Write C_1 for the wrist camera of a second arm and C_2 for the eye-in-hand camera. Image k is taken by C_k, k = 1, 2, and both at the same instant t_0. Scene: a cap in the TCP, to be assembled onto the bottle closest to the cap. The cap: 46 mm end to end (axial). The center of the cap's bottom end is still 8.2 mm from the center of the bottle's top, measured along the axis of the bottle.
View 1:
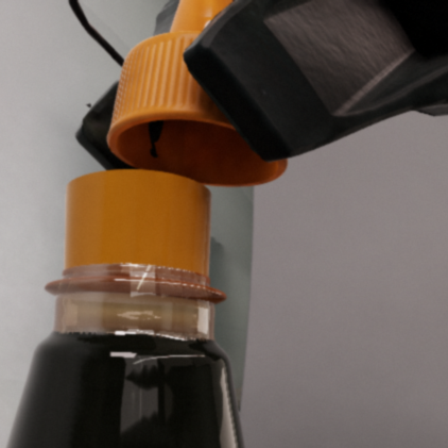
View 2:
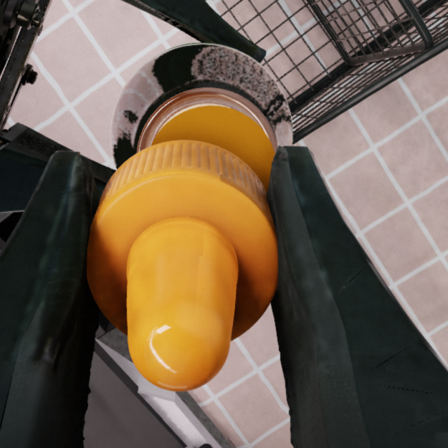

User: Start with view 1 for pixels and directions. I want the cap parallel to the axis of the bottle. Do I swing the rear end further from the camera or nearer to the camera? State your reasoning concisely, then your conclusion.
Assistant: Leading end at [196, 155]
10 mm back along its center line: [201, 112]
If it were straight, that would be at [196, 110]
The difference has a component of 0.8 px further from the camera
At about 2.26 px/mm, that's 0.8 / 2.26 = 0.4 mm
Its rear end leans asin(0.4 / 10) = 2° that way, so its leading end points nearer to the camera
So: nearer
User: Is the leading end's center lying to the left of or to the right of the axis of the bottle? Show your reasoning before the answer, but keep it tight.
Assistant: Leading end at [196, 155], bottle at [138, 192]
Gap along the axis ≈ 8.2 mm
Pushed straight on, it lands at [196, 195]
Its miss has a component of 57.6 px to the right
Scale that way ≈ 5.77 px/mm
Offset = 57.6 / 5.77 = 10.0 mm
So: right
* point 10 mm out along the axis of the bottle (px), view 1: [139, 144]
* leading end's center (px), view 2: [184, 225]
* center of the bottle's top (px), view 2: [211, 172]
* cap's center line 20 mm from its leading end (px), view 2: [181, 269]
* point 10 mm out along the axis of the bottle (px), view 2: [213, 180]
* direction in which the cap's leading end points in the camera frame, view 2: [0.02, -0.29, 0.96]
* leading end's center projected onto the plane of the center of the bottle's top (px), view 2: [184, 215]
